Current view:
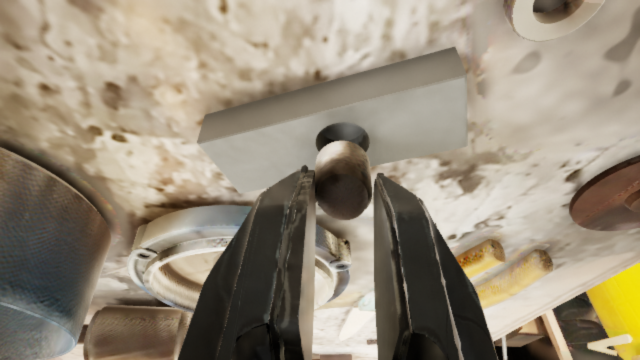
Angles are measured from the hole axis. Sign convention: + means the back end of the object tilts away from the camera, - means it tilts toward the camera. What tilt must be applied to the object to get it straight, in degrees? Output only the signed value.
+19

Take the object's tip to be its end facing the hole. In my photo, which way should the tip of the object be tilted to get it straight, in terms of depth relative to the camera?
Toward the camera

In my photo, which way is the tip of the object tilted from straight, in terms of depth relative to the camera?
Away from the camera

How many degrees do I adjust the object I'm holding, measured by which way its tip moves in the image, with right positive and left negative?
-3°

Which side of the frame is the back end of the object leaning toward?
Left

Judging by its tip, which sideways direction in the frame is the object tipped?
Right
